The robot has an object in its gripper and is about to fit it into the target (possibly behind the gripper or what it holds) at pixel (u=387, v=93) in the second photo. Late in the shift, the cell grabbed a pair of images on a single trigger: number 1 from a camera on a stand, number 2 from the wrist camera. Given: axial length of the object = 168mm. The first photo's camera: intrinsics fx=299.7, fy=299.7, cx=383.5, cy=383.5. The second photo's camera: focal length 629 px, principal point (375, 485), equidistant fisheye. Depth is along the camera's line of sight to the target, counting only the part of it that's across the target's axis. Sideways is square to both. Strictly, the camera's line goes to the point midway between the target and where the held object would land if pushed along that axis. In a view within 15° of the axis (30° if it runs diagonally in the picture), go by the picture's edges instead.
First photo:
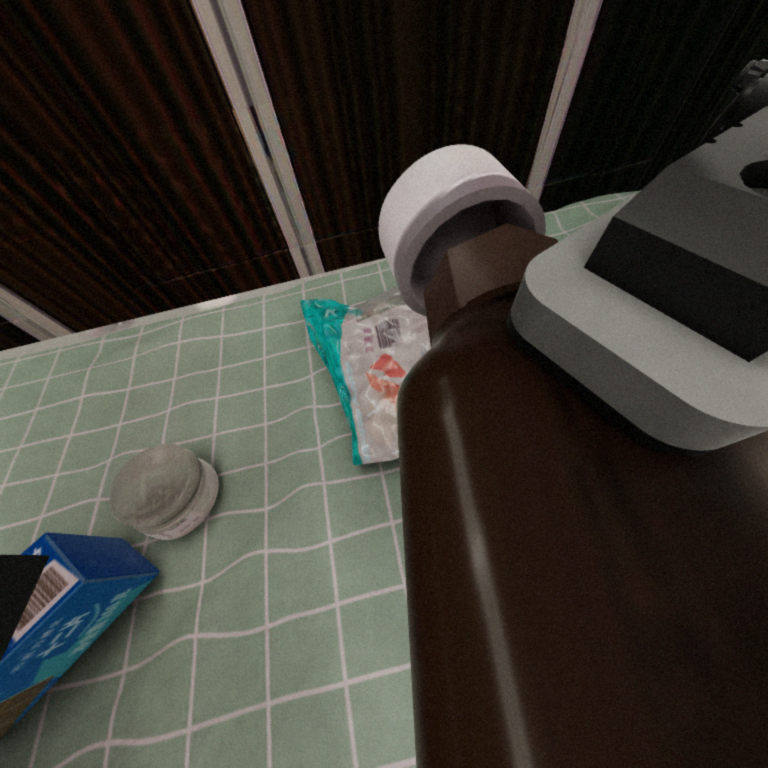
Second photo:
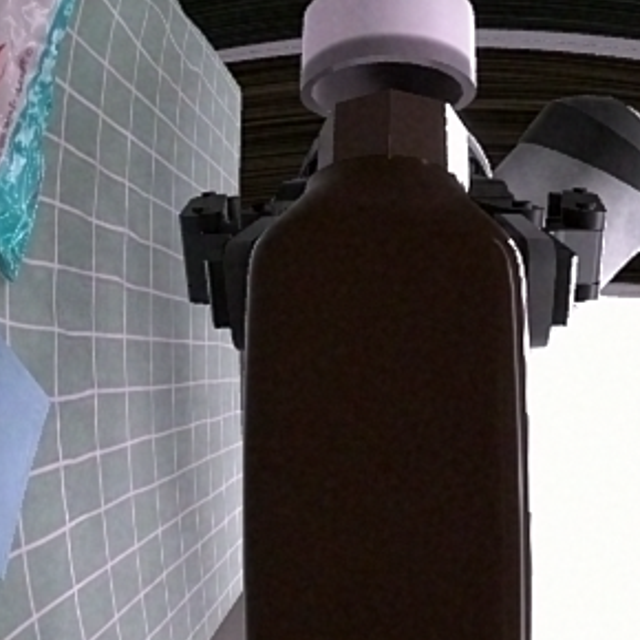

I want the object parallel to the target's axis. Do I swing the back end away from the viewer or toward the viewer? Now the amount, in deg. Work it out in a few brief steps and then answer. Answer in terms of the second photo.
If it were straight, the object would be seen about 70° from end-on
It's seen about 57° from end-on
Its back end leans 70 - 57 = 13° toward the viewer, so its leading end points away from the viewer
Answer: 13 degrees away
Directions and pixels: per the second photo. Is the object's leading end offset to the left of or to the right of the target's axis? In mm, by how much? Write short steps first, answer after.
Leading end at (392, 130), target at (387, 93)
Gap along the axis ≈ 8.8 mm
Pushed straight in, it lands at (391, 93)
Its miss has a component of 4.1 px to the right
Scale that way ≈ 4.74 px/mm
Offset = 4.1 / 4.74 = 0.9 mm
Answer: 0.9 mm right
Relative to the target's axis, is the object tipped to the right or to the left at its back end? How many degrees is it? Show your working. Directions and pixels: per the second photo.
Leading end at (392, 130)
50 mm back along its center line: (392, 356)
If it were straight, that would be at (395, 362)
The difference has a component of 3.0 px to the left
At about 5.08 px/mm, that's 3.0 / 5.08 = 0.6 mm
Its back end leans asin(0.6 / 50) = 1° that way, so its leading end points to the right
Answer: 1 degree left
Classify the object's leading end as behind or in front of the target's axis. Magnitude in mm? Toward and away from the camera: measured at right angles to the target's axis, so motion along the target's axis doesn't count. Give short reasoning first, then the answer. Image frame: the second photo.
The second photo: leading end at (392, 130), target at (387, 93)
The first photo: leading end at (489, 286), target at (471, 266)
Let g be the gap along the axis, d the offset away from the second photo's camera, and s the offset to the right in the second photo
s ≈ 0.9 mm
In the second photo it looks 8.2 mm out along the axis: 0.92 g + 0.4 d = 8.2
In the first photo it looks 0.9 mm across the axis (right is positive): 0.83 d + 0.56 s = 0.9
Solving: g = 8.7 mm, d = 0.5 mm
Answer: 0.5 mm behind
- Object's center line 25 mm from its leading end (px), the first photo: (516, 377)
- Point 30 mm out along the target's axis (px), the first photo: (532, 360)
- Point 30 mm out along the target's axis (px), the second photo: (389, 224)
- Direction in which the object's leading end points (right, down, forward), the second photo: [0.01, -1.00, 0.02]
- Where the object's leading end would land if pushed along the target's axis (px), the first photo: (474, 263)
